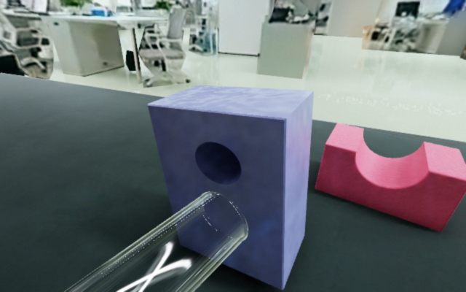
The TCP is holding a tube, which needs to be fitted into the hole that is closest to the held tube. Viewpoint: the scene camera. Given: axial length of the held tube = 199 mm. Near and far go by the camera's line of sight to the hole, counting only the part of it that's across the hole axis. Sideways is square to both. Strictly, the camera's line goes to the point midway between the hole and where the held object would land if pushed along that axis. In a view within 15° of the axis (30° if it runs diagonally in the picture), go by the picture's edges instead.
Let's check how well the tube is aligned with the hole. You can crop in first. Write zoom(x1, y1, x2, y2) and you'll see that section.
zoom(140, 82, 350, 292)
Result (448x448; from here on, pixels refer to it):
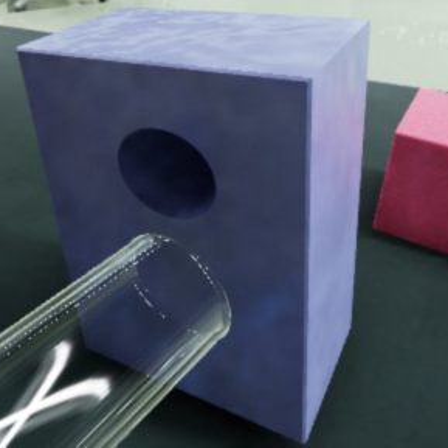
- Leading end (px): [179, 284]
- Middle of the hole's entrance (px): [164, 174]
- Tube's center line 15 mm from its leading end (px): [106, 346]
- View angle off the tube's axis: 58 deg
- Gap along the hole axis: 17 mm
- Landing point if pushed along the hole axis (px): [228, 224]
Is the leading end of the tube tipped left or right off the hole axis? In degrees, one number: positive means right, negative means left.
8
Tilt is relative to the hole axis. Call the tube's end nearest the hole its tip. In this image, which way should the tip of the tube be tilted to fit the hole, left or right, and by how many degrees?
Left, 8 degrees
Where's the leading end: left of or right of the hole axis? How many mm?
15 mm right
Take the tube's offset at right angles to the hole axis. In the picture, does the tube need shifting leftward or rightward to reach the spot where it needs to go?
It needs shifting leftward.
